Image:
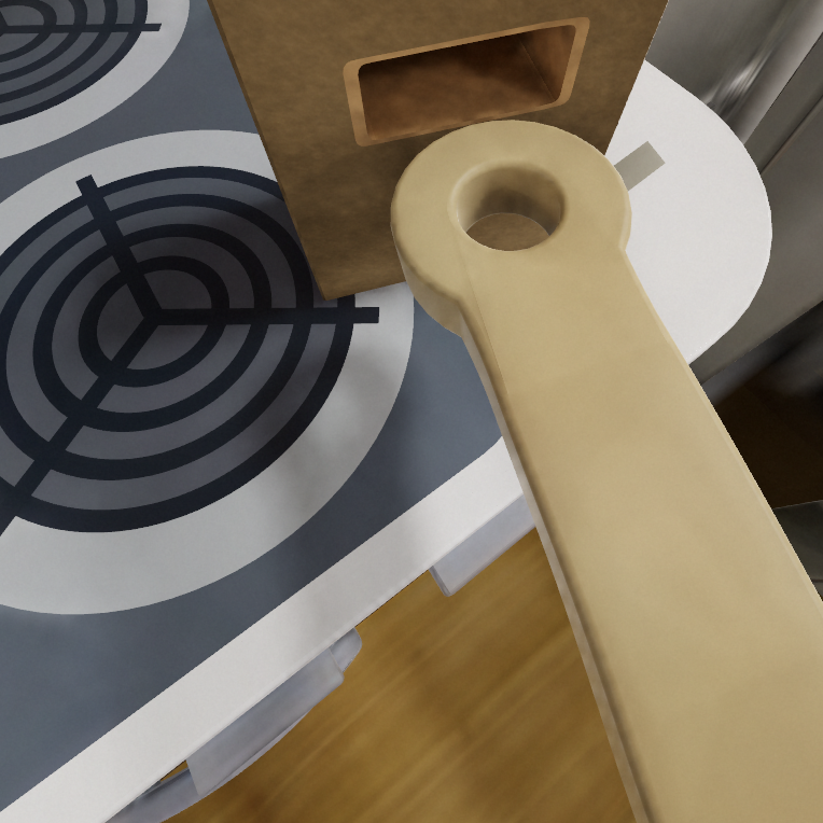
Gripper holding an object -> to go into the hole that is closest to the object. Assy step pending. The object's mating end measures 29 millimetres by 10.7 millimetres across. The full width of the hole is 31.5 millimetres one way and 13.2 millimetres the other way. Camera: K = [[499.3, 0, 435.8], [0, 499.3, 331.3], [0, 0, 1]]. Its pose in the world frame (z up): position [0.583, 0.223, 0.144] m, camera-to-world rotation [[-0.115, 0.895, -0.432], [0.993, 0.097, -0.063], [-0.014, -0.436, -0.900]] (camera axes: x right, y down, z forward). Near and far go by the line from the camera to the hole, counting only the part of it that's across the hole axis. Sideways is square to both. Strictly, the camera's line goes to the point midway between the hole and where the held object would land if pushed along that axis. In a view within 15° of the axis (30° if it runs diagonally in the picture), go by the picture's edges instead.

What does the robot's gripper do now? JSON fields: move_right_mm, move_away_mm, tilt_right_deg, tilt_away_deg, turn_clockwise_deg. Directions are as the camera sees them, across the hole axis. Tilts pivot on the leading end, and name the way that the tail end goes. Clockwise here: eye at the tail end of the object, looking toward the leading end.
{"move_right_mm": 3.5, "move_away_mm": -1.7, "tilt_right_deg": 0, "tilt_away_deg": 1, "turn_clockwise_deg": 6}
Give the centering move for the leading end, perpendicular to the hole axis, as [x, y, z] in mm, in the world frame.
[-1.0, 2.5, 2.8]
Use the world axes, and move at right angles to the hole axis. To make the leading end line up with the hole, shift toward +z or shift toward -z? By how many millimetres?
+z, 3 mm
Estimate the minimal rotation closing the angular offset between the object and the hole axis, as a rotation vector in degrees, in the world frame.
[-1, 1, 0]
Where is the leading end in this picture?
(470, 150)
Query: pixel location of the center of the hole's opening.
(468, 85)
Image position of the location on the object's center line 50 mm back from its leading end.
(625, 503)
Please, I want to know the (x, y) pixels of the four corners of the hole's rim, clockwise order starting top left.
(356, 62), (579, 21), (557, 103), (367, 141)
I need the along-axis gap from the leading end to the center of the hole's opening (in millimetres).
10 mm
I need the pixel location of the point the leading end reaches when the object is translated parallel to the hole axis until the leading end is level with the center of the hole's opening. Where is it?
(450, 105)
